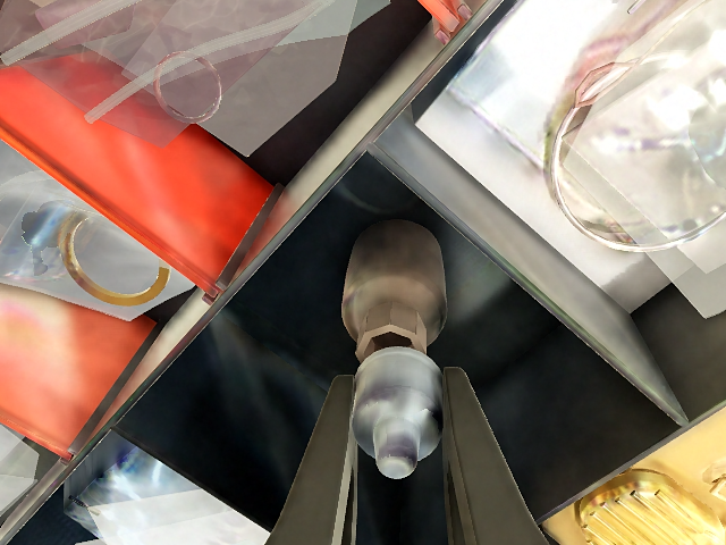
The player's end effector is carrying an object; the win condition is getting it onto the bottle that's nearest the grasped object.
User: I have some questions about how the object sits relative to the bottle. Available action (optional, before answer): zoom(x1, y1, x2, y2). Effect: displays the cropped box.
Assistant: zoom(270, 270, 530, 530)
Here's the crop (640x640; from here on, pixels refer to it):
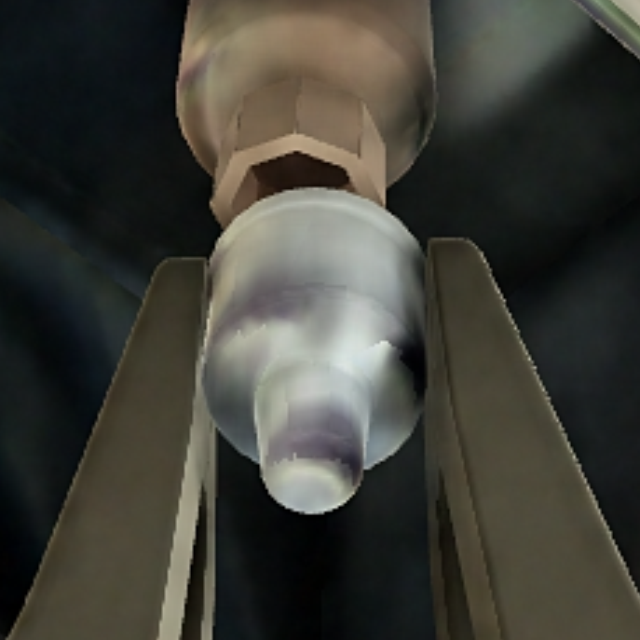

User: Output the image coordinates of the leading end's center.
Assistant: (319, 284)

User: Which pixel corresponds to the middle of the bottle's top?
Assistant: (297, 207)

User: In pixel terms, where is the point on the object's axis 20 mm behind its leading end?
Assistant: (313, 462)

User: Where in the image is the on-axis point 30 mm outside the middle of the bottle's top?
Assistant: (272, 513)

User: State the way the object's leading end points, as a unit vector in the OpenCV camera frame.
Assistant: [0.07, -0.40, 0.91]

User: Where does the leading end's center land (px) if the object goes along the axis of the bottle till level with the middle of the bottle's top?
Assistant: (320, 274)

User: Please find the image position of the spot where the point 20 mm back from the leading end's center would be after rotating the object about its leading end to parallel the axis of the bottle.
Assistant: (309, 480)

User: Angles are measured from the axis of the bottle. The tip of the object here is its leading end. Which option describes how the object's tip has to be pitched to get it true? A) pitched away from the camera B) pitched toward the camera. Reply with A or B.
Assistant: B

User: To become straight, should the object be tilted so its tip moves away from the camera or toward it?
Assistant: It should be tilted so its tip moves toward the camera.

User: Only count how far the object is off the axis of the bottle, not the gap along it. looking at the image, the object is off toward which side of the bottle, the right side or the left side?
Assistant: the right side

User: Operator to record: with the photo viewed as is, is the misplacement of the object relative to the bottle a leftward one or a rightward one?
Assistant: Rightward

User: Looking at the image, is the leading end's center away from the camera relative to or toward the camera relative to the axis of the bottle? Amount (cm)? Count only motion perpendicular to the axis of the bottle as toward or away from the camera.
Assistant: away, 0.59 cm

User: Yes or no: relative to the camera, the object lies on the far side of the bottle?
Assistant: Yes
